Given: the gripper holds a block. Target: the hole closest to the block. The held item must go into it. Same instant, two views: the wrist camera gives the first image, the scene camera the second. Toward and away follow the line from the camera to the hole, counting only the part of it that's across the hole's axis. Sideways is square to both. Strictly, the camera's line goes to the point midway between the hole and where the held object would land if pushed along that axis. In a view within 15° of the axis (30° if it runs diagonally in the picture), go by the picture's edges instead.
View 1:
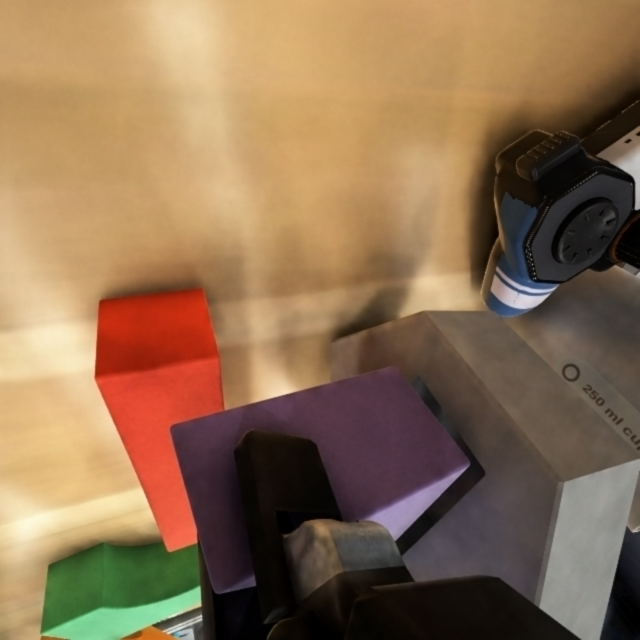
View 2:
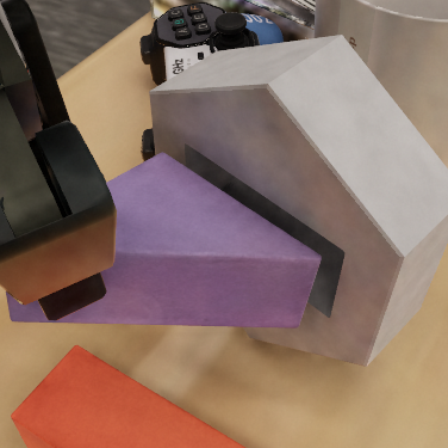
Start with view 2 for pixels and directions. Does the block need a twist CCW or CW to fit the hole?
It needs a 1.7° twist CCW.

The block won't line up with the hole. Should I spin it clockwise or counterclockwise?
Spin it 1.7° counterclockwise.

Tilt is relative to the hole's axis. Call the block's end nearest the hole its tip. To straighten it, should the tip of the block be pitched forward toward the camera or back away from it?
The tip should be pitched forward toward the camera.

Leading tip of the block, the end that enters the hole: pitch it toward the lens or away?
Toward the lens

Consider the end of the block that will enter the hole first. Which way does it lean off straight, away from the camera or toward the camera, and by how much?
Away from the camera, 8.7°

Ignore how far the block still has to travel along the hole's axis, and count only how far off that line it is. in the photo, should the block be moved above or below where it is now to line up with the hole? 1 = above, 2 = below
2

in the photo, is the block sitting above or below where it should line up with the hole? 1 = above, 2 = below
1

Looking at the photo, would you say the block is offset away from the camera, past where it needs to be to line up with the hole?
Yes

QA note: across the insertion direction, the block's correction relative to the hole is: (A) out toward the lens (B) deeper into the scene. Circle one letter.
A
